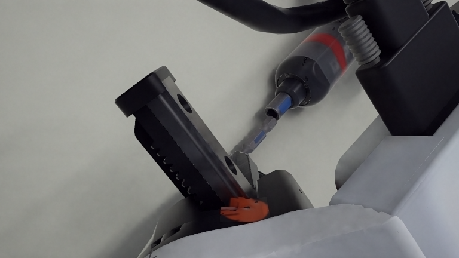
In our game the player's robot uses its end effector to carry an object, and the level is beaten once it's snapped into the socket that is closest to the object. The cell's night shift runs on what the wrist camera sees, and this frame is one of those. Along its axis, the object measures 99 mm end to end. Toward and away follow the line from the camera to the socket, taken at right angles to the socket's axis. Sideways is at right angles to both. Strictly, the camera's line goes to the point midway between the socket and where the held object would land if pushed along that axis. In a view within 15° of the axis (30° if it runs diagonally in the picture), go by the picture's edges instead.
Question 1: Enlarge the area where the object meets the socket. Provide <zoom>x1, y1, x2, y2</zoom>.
<zoom>220, 70, 320, 170</zoom>
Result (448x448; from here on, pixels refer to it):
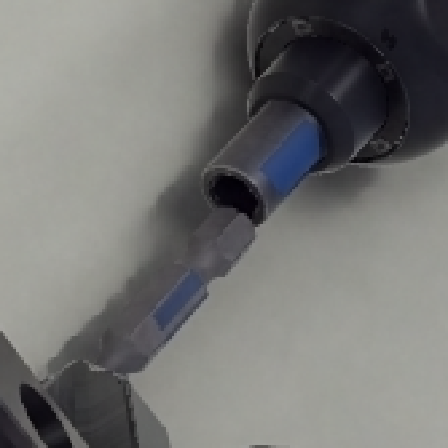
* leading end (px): [237, 223]
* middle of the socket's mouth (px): [233, 197]
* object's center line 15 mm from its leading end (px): [172, 296]
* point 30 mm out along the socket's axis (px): [97, 346]
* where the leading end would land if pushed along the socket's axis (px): [243, 216]
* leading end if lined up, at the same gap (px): [226, 204]

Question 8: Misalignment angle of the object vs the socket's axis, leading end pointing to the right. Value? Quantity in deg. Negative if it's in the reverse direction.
0

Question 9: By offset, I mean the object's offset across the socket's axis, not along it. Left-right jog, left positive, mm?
3 mm

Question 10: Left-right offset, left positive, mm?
-3 mm

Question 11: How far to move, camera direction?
2 mm toward the camera.
